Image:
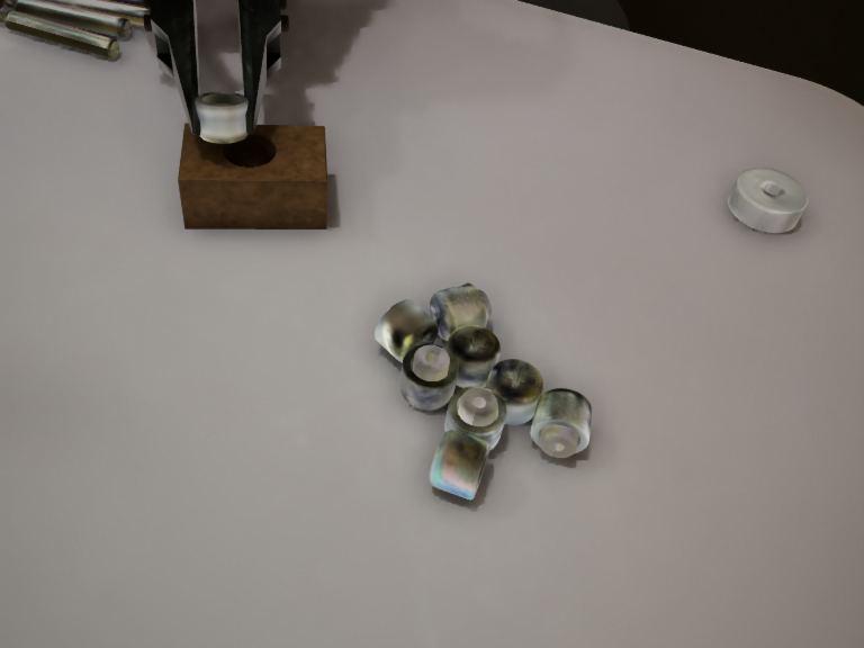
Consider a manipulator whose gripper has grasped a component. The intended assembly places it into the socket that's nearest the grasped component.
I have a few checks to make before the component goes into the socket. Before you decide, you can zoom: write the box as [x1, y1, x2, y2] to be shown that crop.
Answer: [140, 50, 300, 210]
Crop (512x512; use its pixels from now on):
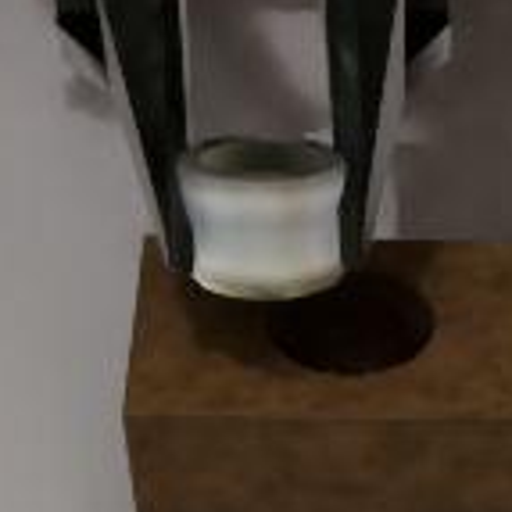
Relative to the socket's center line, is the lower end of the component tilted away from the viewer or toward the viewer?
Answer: Toward
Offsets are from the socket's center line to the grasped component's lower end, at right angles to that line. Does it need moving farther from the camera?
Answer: Yes.
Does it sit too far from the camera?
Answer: No.
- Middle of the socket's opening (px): (350,321)
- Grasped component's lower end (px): (269,281)
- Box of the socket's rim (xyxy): [265, 270, 435, 374]
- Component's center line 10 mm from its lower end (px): (262,174)
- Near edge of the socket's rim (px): (355,375)
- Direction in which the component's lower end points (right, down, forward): [-0.05, 0.86, 0.50]
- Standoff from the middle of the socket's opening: 6 mm
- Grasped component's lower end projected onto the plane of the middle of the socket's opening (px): (274,335)
